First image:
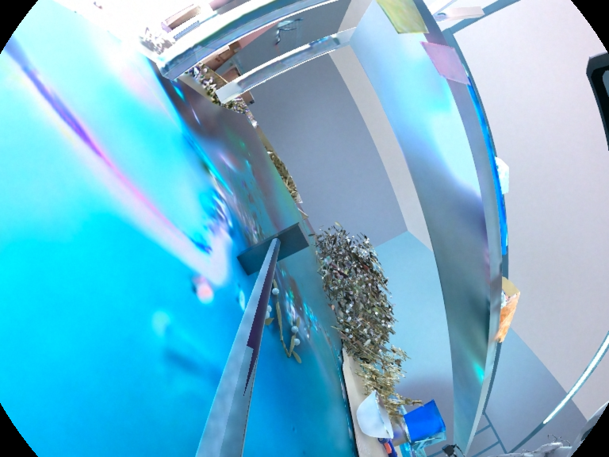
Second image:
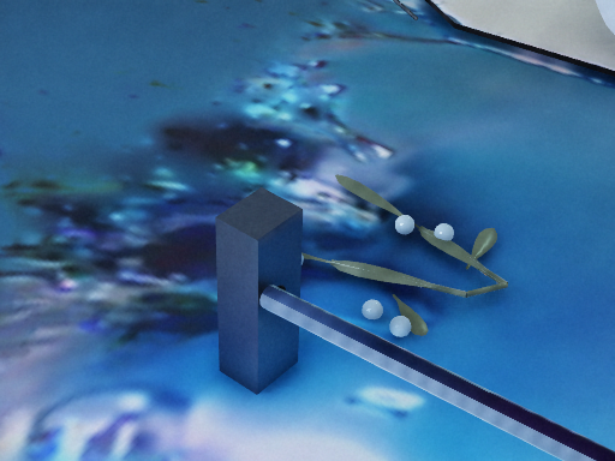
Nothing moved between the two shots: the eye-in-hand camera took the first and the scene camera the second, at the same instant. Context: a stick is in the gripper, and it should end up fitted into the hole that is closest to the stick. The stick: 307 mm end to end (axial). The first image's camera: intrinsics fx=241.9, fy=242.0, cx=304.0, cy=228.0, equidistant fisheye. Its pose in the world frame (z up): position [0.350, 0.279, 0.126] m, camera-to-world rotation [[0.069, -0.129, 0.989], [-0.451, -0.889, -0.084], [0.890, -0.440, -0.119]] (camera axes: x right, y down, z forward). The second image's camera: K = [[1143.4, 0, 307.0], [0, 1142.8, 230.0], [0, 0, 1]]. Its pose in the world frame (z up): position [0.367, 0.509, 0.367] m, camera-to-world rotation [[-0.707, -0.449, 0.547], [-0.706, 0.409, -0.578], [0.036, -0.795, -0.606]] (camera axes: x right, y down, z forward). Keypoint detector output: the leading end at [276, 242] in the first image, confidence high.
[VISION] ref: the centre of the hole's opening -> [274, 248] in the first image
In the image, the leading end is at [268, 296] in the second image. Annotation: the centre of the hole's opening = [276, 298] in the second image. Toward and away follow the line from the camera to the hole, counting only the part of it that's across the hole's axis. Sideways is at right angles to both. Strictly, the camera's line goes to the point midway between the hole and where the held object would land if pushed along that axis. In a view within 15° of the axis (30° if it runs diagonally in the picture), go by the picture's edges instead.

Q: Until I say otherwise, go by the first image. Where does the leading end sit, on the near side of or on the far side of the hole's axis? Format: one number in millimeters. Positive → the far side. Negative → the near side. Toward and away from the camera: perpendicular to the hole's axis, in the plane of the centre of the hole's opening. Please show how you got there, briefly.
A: The first image: leading end at [276, 242], hole at [274, 248]
The second image: leading end at [268, 296], hole at [276, 298]
Let g be the gap along the axis, d the offset away from the first image's camera, and s the offset to the right in the first image
s ≈ -1.8 mm
In the first image it looks -6.9 mm out along the axis: 0.32 g + 0.95 d + 0.01 s = -6.9
In the second image it looks -3.3 mm out along the axis: 0.87 g + 0.48 d + 0.06 s = -3.3
Solving: g = 0.4 mm, d = -7.4 mm
Answer: -7.4

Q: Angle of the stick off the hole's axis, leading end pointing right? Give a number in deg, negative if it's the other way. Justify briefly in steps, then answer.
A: Leading end at [276, 242]
50 mm back along its center line: [272, 253]
If it were straight, that would be at [268, 255]
The difference has a component of 2.4 px right
At about 1.02 px/mm, that's 2.4 / 1.02 = 2.4 mm
Its back end leans asin(2.4 / 50) = 3° that way, so its leading end points left
Answer: -3

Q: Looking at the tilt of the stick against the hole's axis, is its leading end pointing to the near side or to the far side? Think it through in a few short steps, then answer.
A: Leading end at [276, 242]
50 mm back along its center line: [272, 253]
If it were straight, that would be at [268, 255]
The difference has a component of 3.8 px to the near side
At about 0.95 px/mm, that's 3.8 / 0.95 = 4.0 mm
Its back end leans asin(4.0 / 50) = 5° that way, so its leading end points to the far side
Answer: Far side

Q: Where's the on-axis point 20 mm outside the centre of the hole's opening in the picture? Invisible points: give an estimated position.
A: [272, 253]

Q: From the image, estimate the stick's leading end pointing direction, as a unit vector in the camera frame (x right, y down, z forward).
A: [-0.05, -0.16, 0.99]

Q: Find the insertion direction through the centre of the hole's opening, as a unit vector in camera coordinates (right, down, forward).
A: [0.03, -0.21, 0.98]

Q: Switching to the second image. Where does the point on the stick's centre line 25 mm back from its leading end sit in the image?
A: [314, 319]

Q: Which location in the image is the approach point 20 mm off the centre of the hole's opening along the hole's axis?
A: [312, 319]

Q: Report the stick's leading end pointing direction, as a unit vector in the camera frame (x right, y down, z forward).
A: [-0.76, -0.34, 0.55]

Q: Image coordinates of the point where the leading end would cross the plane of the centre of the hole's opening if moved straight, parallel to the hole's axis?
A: [267, 295]

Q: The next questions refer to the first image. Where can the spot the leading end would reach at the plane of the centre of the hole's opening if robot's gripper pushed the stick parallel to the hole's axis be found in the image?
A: [276, 242]
